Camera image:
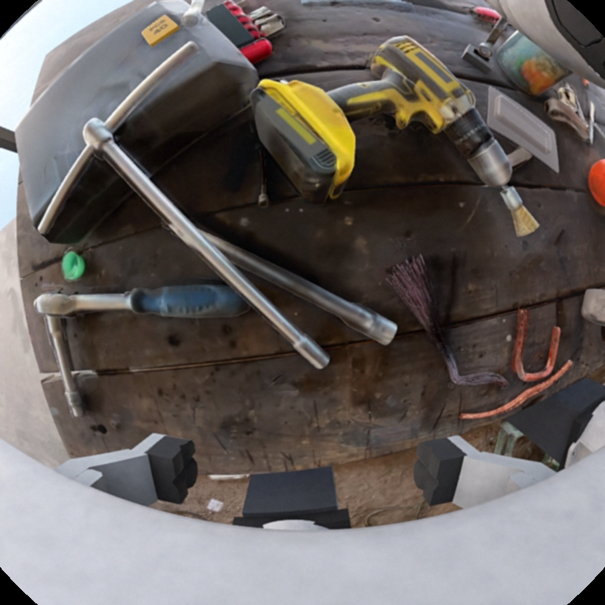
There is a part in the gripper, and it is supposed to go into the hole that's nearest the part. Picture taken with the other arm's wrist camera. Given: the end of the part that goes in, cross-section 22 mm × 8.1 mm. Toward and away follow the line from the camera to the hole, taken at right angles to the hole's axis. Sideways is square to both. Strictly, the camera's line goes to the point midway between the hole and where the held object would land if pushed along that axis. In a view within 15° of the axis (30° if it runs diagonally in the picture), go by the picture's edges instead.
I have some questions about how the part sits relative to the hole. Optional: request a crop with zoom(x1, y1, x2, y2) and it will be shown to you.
zoom(440, 20, 540, 120)
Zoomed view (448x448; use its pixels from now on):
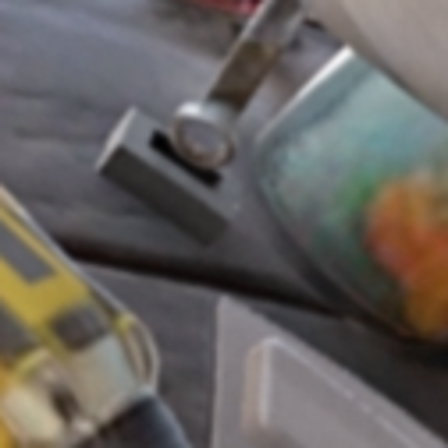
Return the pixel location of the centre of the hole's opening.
(186, 161)
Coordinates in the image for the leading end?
(190, 156)
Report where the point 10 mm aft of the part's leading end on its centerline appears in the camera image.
(203, 138)
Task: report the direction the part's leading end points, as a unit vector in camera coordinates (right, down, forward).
[0.08, -0.08, 0.99]
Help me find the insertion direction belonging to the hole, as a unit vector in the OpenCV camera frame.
[0.00, -0.12, 0.99]
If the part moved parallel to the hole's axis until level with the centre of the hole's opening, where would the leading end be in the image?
(186, 161)
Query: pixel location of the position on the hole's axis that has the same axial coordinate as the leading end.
(191, 156)
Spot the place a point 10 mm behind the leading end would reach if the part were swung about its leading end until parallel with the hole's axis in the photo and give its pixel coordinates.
(205, 140)
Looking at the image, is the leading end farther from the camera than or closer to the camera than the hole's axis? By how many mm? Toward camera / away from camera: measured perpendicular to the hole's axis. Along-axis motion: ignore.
Can't tell exactly from this view: somewhere between 3.0 mm closer and 8.0 mm farther. I'd look again from closer, or from another side.
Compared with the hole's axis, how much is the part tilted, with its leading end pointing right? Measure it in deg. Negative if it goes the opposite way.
+5
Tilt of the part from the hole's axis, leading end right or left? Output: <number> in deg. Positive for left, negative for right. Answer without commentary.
-5
